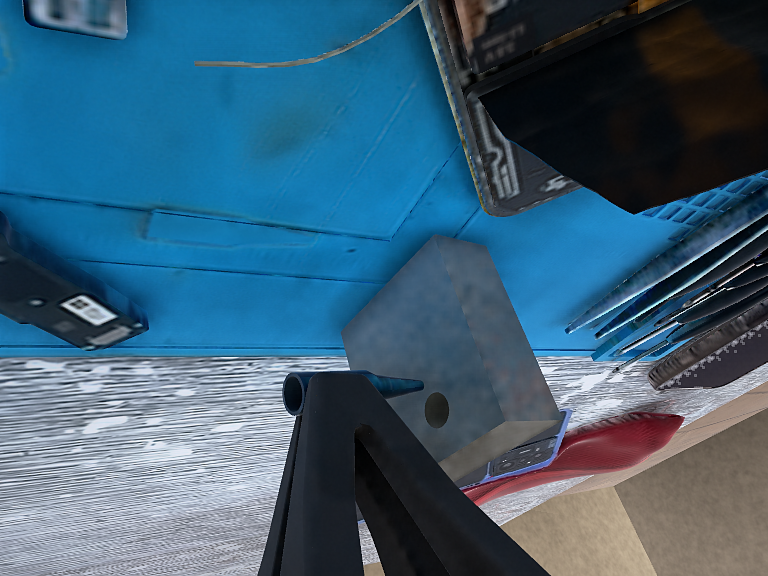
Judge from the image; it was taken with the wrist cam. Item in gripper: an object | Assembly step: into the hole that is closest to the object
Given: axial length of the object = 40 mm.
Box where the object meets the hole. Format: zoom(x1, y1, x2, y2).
zoom(320, 320, 480, 480)
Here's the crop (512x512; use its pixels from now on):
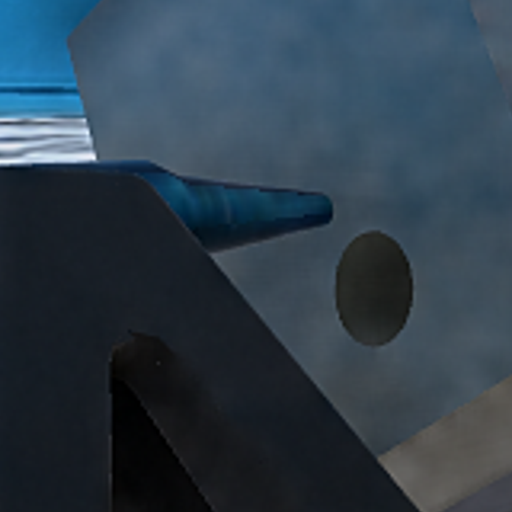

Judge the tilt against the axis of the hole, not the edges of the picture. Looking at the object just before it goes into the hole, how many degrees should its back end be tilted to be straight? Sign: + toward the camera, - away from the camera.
-2°

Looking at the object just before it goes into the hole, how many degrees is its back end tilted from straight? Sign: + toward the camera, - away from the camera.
+2°

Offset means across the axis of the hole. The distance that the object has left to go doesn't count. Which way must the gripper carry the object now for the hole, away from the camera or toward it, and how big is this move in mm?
Toward the camera, 4.4 mm.

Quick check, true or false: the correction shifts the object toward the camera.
True

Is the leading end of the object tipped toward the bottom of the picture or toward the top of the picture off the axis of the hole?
up

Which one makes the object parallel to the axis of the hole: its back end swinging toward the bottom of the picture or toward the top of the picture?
up

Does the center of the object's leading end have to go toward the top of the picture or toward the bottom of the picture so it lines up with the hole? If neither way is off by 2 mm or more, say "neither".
down

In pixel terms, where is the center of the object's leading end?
(325,209)

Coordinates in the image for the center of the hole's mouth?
(372,289)

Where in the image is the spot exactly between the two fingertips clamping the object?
(36,220)

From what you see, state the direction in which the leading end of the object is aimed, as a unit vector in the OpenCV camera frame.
[0.77, 0.06, 0.63]

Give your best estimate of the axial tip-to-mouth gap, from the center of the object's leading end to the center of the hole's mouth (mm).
1.3

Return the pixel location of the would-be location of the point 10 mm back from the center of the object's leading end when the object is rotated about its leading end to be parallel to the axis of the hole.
(232,207)

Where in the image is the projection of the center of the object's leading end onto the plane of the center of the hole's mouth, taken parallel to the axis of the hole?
(337,209)
